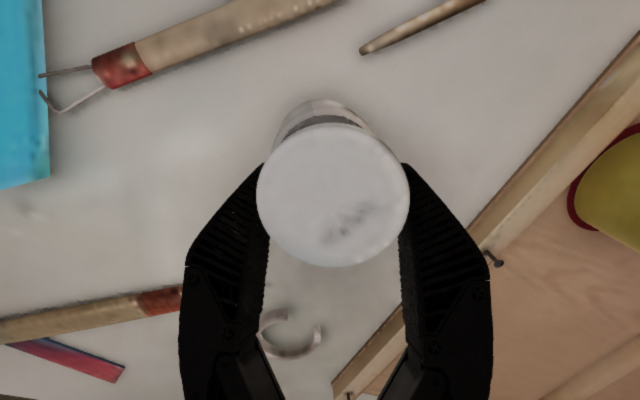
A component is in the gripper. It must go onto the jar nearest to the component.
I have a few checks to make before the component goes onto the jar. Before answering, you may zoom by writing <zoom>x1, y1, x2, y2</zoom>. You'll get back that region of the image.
<zoom>220, 60, 460, 300</zoom>
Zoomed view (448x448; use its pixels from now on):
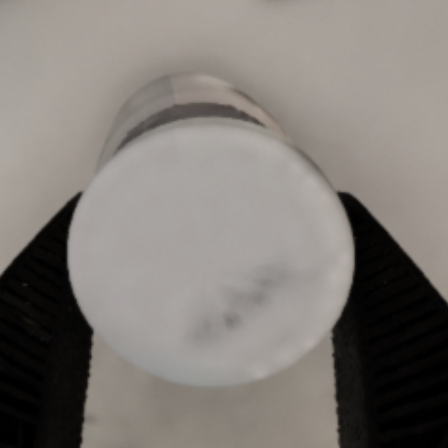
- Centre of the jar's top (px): [201, 211]
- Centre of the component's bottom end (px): [209, 253]
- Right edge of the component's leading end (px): [345, 228]
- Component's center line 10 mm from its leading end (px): [207, 272]
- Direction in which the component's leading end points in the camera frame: [0.09, -0.41, 0.91]
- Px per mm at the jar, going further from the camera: 3.6
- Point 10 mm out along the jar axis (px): [205, 226]
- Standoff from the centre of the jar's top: 2.01 cm
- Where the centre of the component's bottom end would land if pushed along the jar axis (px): [201, 219]
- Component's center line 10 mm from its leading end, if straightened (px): [214, 274]
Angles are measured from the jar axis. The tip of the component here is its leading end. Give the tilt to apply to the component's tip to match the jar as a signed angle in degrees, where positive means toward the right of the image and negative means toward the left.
-7.5°
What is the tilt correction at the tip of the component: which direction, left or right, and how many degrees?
Left, 7.5°
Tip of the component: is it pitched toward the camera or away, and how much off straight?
Away, 4.8°
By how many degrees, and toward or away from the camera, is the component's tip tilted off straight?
4.8 degrees, away from the camera.
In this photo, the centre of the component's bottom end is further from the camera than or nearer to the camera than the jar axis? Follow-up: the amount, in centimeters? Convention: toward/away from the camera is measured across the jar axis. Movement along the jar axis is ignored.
Further, 0.21 cm
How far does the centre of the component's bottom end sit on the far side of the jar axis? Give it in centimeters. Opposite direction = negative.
+0.21
